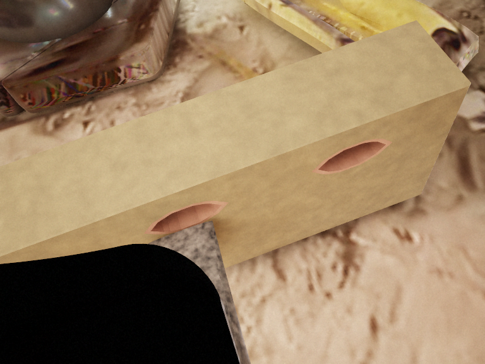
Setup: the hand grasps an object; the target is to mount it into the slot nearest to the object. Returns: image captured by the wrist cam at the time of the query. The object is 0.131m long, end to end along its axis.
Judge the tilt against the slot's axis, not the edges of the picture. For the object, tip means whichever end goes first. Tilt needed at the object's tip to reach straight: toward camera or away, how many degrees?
Toward, 2°
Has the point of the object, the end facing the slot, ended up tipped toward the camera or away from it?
Away from it
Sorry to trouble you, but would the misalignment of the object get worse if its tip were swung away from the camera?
Yes
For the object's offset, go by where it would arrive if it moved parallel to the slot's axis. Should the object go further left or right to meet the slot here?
right
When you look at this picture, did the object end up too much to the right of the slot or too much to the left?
left
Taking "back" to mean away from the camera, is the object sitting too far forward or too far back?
too far back
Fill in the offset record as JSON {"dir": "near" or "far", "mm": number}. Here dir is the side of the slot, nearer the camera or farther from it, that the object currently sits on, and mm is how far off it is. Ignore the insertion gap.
{"dir": "far", "mm": 5.1}
